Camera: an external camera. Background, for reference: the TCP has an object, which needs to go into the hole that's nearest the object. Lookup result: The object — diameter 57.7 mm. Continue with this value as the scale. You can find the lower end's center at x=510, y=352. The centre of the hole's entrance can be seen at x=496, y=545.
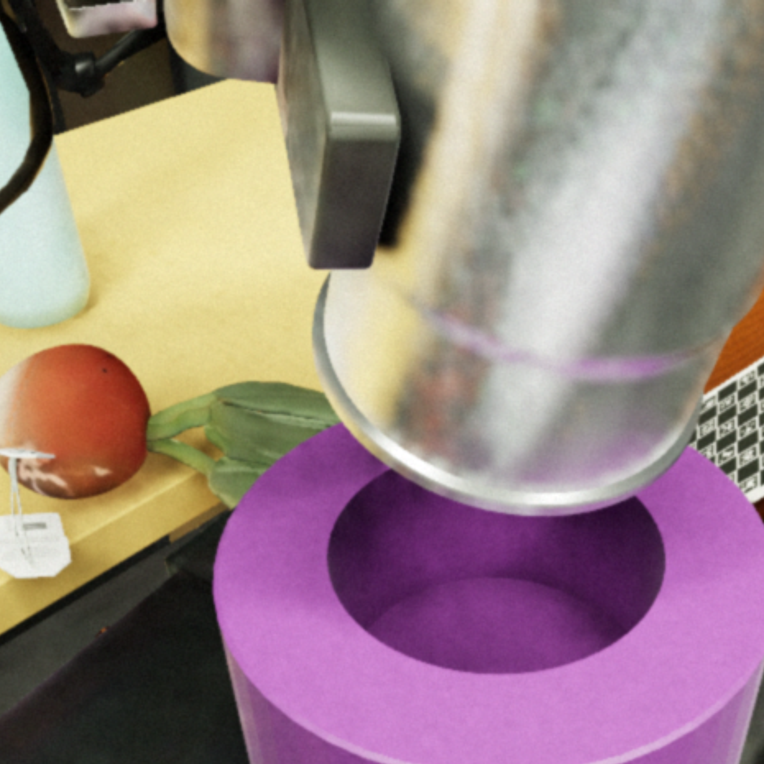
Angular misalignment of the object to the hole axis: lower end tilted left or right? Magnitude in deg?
11° left

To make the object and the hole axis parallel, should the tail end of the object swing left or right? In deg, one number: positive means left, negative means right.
11

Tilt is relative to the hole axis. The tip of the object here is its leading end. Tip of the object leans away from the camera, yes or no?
Yes

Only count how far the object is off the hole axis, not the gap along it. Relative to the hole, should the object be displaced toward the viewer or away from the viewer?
Away from the viewer

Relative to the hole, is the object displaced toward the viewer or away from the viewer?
Toward the viewer

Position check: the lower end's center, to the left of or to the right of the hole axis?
right

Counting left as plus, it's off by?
-1.7 mm
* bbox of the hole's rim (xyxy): [326, 444, 665, 673]
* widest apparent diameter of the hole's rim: 339 px
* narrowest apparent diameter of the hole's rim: 228 px
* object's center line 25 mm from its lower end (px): x=553, y=218
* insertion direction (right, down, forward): [0.00, 0.75, 0.66]
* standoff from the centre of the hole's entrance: 41.6 mm
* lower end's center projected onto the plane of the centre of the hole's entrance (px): x=505, y=560
